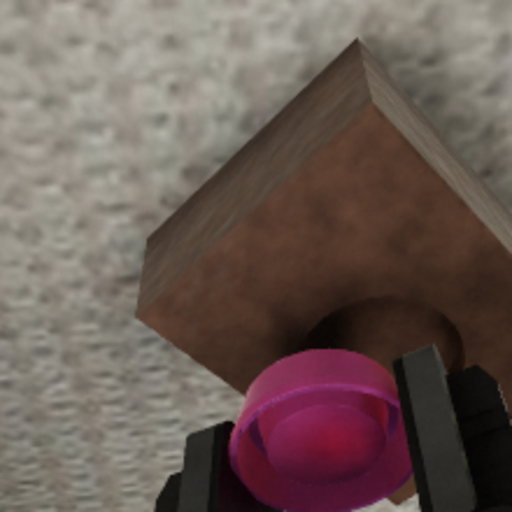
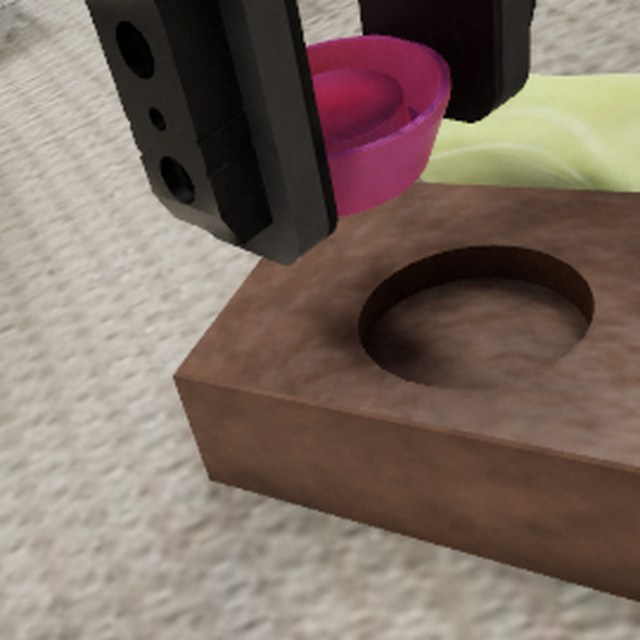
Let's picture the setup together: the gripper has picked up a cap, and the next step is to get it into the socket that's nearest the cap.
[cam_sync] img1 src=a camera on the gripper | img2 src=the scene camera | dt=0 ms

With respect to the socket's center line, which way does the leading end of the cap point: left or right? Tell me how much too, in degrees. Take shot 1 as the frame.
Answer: left, 1 degree
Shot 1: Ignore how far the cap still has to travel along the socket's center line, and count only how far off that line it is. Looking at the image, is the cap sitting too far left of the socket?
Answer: Yes
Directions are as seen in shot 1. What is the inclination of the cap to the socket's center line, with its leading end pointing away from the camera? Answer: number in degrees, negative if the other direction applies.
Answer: -4
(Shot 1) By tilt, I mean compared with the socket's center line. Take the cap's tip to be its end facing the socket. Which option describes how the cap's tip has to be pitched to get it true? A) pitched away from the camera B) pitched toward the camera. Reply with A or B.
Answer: A
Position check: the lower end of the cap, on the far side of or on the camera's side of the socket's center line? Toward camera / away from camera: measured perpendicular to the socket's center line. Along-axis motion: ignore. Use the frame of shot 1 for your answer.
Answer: camera's side
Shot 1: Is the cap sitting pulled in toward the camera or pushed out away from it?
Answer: Pulled in toward the camera, 13.9 mm.
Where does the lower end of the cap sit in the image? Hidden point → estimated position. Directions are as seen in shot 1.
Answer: (322, 406)
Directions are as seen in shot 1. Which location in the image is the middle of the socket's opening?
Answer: (380, 367)
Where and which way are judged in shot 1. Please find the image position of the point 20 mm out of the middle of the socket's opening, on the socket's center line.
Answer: (392, 439)
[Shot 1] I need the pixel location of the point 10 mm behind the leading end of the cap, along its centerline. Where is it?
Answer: (327, 452)
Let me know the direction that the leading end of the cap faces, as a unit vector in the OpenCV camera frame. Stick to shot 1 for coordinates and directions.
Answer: [-0.11, -0.73, 0.67]
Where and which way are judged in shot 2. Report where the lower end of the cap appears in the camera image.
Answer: (336, 165)
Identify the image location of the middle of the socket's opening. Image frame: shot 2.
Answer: (470, 312)
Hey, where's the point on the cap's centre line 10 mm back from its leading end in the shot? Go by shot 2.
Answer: (330, 99)
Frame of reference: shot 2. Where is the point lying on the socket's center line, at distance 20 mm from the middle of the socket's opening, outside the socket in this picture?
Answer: (466, 196)
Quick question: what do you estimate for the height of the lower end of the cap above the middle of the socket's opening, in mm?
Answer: 24.6 mm
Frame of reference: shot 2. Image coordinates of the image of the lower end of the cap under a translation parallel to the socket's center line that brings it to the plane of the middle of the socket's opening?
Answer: (356, 301)
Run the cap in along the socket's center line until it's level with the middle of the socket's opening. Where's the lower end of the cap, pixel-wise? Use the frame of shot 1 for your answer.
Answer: (313, 316)
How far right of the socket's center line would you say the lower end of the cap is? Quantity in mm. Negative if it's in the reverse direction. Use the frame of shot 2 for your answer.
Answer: -16.4
